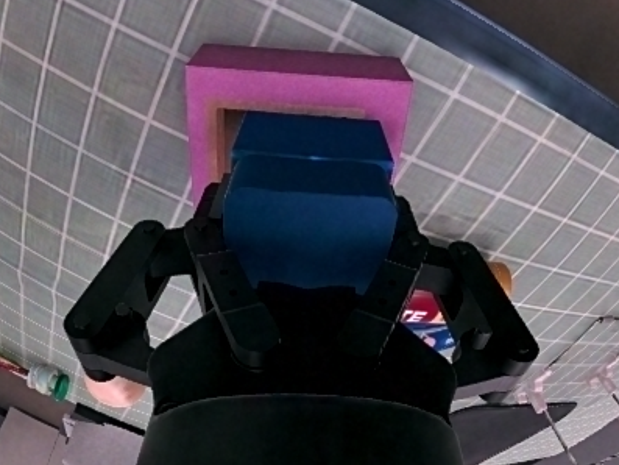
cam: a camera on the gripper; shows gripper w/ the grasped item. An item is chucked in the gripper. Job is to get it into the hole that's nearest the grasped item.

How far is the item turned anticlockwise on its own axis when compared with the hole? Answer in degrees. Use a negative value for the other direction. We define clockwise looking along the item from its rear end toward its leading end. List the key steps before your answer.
Across its leading end, its midline runs from [244, 167] to [371, 177]
Matched to the hole, that would run from [244, 167] to [371, 176]
So it's rolled about 0°
Answer: 0
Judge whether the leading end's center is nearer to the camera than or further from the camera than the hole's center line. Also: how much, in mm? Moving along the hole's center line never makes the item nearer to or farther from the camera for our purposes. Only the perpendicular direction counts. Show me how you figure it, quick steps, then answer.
Leading end at [307, 173], hole at [281, 170]
Gap along the axis ≈ 6.9 mm
Pushed straight in, it lands at [307, 165]
Its miss has a component of 6.5 px nearer to the camera
Scale that way ≈ 1.62 px/mm
Offset = 6.5 / 1.62 = 4.0 mm
Answer: 4.0 mm nearer
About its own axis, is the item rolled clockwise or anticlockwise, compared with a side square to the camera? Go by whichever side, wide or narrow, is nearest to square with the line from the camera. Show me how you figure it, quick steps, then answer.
Across its leading end, its midline runs from [244, 167] to [371, 177]
Square to the camera, that would run from [244, 170] to [371, 173]
So it's rolled about 4° clockwise
Answer: clockwise
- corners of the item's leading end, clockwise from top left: [245, 109], [380, 120], [362, 225], [243, 217]
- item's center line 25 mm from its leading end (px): [307, 202]
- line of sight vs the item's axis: 32°
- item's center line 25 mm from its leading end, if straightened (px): [307, 204]
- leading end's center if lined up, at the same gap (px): [280, 178]
